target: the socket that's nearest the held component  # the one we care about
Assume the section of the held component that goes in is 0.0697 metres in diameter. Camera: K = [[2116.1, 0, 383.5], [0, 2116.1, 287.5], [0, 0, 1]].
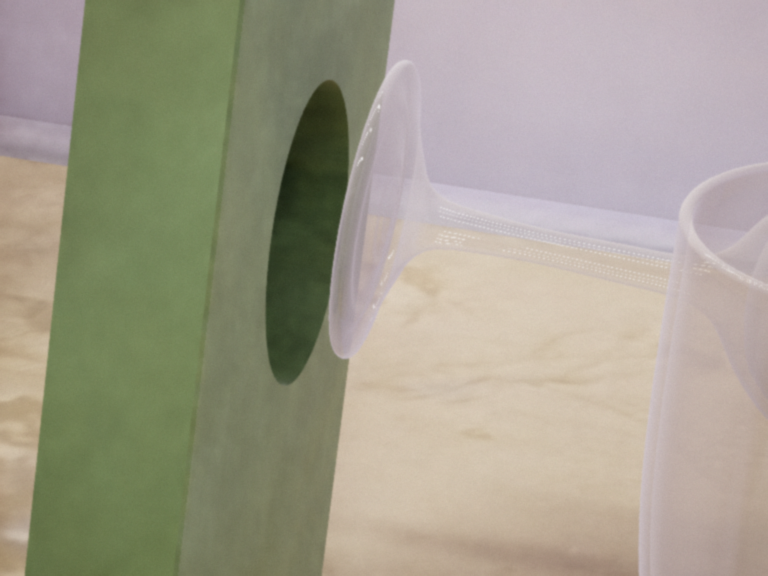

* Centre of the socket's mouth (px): (309, 233)
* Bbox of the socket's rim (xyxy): [265, 80, 348, 385]
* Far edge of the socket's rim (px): (341, 237)
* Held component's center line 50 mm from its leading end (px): (583, 255)
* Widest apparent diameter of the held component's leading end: 304 px
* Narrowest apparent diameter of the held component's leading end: 52 px
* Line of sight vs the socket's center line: 77°
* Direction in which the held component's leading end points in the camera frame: [-0.96, -0.22, 0.16]
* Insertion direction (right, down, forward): [-0.97, -0.15, 0.19]
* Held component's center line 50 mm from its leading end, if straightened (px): (585, 241)
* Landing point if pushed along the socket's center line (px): (312, 200)

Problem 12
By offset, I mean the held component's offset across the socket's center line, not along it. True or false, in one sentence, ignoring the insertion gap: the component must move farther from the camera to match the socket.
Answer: True, it must move farther from the camera.

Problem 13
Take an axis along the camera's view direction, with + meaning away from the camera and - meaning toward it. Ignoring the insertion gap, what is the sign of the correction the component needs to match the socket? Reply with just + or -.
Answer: +

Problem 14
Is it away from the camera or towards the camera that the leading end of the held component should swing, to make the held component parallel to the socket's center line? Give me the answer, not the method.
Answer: Away

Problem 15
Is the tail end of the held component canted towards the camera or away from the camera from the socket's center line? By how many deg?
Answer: Away, 2°

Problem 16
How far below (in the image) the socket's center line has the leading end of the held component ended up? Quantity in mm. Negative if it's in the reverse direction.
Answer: -7.7

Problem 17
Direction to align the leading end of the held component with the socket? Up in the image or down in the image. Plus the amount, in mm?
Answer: Down, 7.7 mm

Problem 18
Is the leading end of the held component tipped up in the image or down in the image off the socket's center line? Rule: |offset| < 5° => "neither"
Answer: neither

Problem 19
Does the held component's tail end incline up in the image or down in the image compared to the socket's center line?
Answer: Down
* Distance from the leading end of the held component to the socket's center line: 7.9 mm
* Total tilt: 4°
